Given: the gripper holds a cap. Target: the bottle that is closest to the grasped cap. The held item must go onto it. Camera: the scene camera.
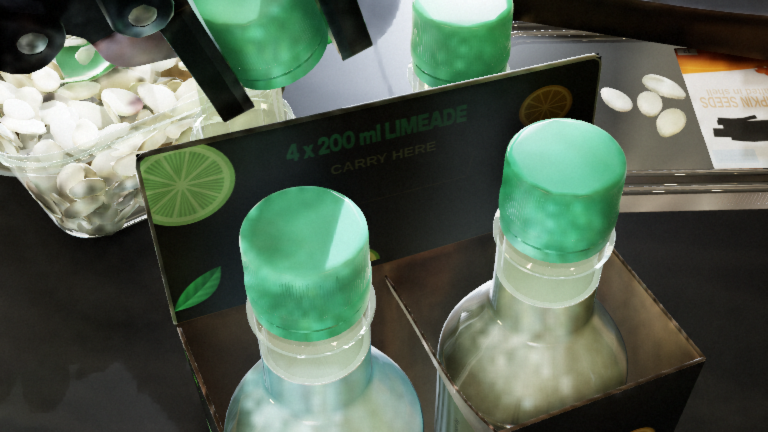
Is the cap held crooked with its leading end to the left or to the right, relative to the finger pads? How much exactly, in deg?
1° left
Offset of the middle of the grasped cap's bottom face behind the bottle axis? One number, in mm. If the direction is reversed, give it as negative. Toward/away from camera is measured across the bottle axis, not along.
-5.1
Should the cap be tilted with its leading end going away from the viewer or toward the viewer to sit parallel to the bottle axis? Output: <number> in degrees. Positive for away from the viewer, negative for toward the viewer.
-10
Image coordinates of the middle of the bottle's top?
(235, 71)
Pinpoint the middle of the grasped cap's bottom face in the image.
(274, 45)
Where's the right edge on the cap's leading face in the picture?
(328, 29)
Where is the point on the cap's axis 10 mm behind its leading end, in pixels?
(259, 15)
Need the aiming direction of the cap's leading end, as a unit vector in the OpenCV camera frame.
[0.22, 0.50, 0.84]
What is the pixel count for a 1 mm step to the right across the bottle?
4.4
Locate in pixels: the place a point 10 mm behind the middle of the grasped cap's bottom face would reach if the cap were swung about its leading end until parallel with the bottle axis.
(270, 7)
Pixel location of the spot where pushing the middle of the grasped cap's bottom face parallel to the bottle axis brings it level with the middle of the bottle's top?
(278, 80)
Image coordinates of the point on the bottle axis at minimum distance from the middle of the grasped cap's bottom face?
(230, 36)
